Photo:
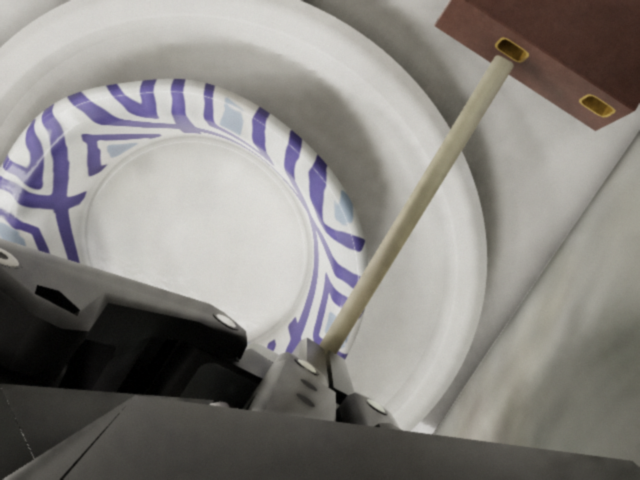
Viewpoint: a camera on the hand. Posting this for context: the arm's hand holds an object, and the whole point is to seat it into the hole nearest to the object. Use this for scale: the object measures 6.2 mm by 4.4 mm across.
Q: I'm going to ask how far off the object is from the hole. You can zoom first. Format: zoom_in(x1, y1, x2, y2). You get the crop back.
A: zoom_in(450, 0, 560, 110)
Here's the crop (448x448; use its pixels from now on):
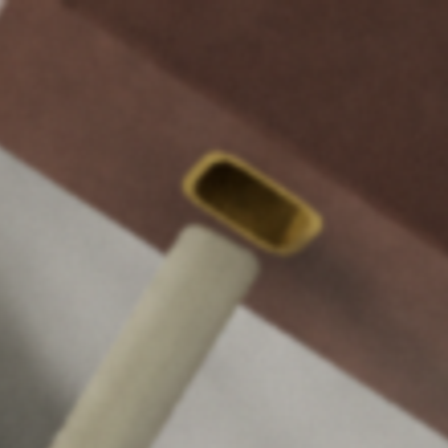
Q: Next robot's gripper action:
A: Roll the object 8 degrees clockwise, as seen from its rear end. Then slide it straight in.
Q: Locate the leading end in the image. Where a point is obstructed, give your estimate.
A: x=220, y=251
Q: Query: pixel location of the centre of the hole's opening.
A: x=251, y=204
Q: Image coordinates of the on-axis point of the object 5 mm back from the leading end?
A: x=186, y=306
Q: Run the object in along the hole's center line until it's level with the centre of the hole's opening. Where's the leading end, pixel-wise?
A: x=250, y=202
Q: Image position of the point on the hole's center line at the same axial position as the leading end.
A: x=221, y=254
